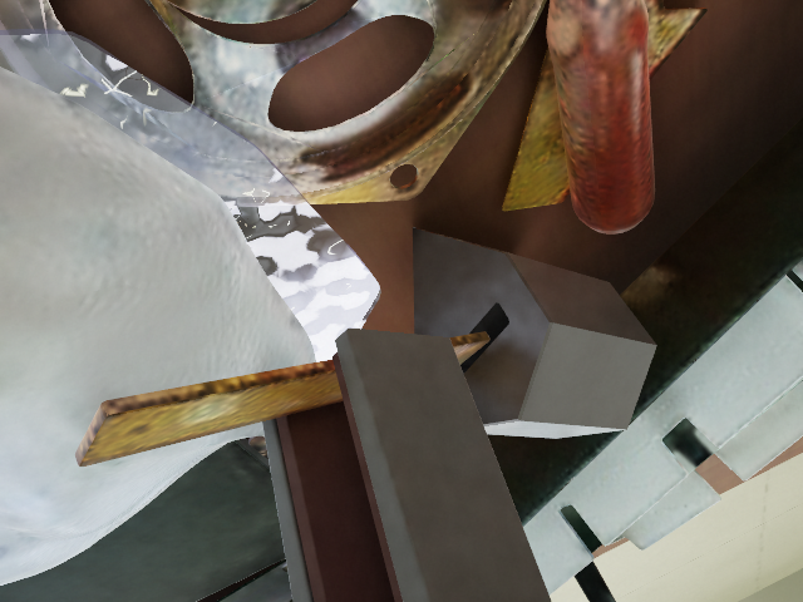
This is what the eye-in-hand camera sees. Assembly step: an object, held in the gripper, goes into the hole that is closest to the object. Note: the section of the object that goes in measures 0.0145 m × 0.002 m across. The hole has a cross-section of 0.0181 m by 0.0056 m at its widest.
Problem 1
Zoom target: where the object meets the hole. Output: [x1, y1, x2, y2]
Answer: [160, 140, 590, 570]
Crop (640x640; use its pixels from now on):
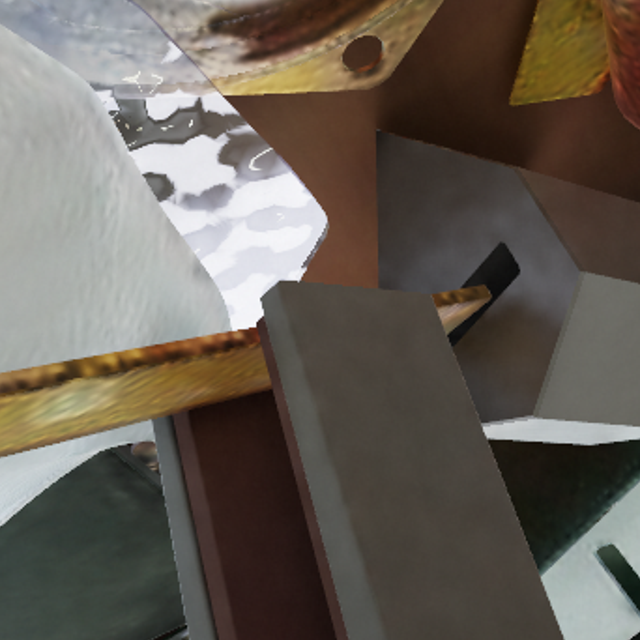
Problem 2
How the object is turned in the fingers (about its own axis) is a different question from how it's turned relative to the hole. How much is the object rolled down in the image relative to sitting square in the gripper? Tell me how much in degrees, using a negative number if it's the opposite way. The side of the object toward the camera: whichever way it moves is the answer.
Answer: -2
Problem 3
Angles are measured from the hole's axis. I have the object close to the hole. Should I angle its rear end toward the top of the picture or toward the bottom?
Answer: Top
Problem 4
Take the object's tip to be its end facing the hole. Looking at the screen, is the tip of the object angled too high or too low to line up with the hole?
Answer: Too high
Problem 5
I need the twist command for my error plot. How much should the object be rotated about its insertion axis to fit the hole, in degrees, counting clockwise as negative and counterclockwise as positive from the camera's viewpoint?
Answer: 10°
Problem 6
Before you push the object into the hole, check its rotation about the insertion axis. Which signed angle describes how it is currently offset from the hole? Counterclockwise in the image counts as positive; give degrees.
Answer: -10°
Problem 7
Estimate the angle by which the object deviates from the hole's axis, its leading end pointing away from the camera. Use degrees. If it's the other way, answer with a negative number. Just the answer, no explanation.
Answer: +9
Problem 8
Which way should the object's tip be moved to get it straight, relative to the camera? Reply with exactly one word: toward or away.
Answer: toward
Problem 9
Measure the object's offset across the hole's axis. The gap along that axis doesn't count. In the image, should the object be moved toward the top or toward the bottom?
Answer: Top
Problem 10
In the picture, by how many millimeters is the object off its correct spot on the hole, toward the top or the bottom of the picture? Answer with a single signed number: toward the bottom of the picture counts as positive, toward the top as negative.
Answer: +2.2 mm
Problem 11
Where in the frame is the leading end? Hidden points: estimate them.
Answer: (458, 317)
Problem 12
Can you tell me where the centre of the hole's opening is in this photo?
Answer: (470, 302)
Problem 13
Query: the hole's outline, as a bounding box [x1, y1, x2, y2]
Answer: [422, 239, 522, 363]
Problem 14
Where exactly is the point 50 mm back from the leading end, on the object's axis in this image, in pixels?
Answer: (132, 390)
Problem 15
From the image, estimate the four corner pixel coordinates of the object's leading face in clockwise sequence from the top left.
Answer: (421, 337), (489, 282), (497, 295), (428, 350)
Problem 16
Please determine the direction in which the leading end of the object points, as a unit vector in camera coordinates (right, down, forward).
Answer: [0.68, -0.09, 0.72]
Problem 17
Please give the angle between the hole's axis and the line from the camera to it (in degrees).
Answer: 46°
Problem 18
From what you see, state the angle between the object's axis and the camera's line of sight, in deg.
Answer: 39°
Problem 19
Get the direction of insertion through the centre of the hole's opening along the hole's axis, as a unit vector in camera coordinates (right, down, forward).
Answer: [0.77, 0.16, 0.62]
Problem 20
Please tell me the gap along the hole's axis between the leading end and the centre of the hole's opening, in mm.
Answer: 1.6 mm
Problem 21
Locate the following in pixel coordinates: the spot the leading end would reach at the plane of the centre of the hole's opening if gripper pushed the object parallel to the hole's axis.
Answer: (466, 318)
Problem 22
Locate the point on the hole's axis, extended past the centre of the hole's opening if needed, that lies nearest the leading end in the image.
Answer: (461, 300)
